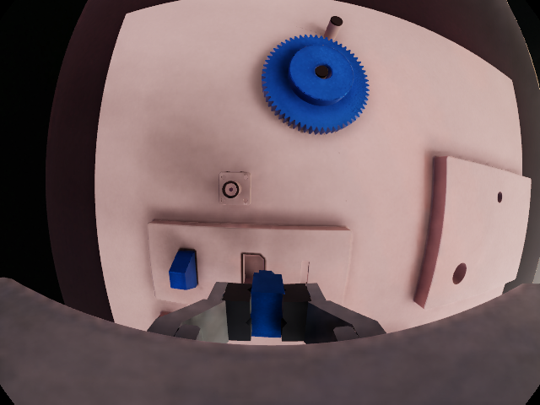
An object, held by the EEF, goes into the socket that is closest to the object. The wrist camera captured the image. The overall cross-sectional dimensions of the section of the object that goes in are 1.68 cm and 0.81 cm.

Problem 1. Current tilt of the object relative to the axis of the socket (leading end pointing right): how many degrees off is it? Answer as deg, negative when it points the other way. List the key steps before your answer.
Leading end at (266, 286)
20 mm back along its center line: (266, 309)
If it were straight, that would be at (266, 308)
The difference has a component of 0.4 px left
At about 2.56 px/mm, that's 0.4 / 2.56 = 0.2 mm
Its rear end leans asin(0.2 / 20) = 1° that way, so its leading end points right
Answer: +1

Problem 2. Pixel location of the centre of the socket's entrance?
(253, 271)

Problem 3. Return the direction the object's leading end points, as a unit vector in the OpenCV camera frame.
[-0.01, -0.11, 0.99]

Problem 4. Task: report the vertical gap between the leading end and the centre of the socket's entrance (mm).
17.9 mm

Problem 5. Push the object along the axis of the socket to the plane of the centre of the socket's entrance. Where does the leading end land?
(266, 271)
